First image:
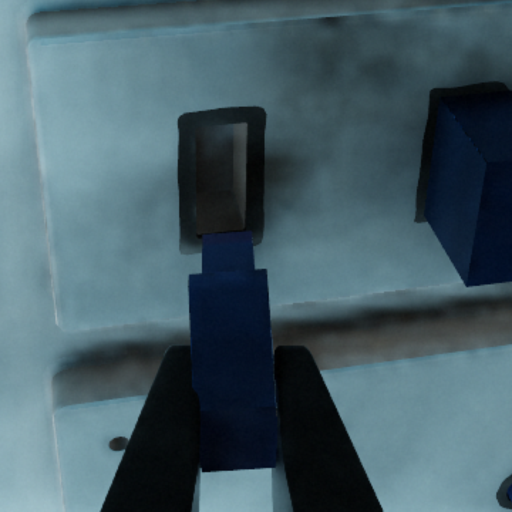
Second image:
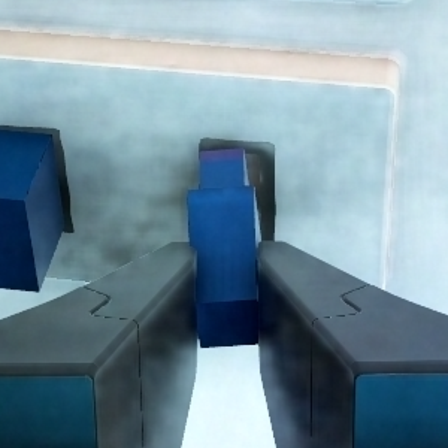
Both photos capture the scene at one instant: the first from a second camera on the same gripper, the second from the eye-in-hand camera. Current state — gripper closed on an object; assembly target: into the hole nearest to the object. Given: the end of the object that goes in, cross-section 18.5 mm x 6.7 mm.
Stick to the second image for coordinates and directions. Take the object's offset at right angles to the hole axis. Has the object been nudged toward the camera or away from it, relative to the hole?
Toward it
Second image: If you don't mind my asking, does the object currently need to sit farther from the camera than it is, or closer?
farther
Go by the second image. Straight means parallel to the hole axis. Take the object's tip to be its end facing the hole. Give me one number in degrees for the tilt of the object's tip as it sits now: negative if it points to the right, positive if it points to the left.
+9°
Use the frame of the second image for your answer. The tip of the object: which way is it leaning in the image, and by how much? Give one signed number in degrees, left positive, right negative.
9°
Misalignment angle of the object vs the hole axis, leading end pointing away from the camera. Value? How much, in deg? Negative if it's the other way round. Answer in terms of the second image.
0
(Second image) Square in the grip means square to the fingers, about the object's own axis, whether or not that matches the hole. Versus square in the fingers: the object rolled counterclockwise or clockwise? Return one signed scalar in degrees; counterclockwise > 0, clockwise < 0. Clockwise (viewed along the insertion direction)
6
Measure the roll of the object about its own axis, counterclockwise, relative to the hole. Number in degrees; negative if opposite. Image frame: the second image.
4
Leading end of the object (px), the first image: (232, 286)
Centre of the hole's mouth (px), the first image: (221, 182)
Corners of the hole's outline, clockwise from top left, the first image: (194, 126), (248, 121), (246, 233), (196, 239)
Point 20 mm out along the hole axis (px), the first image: (250, 278)
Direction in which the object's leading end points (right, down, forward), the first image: [-0.02, -0.45, 0.89]
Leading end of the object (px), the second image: (228, 192)
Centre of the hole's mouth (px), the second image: (238, 196)
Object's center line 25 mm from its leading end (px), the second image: (228, 318)
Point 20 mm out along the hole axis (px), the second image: (218, 284)
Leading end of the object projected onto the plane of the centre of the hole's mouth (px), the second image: (238, 150)
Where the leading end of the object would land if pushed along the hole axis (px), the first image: (219, 238)
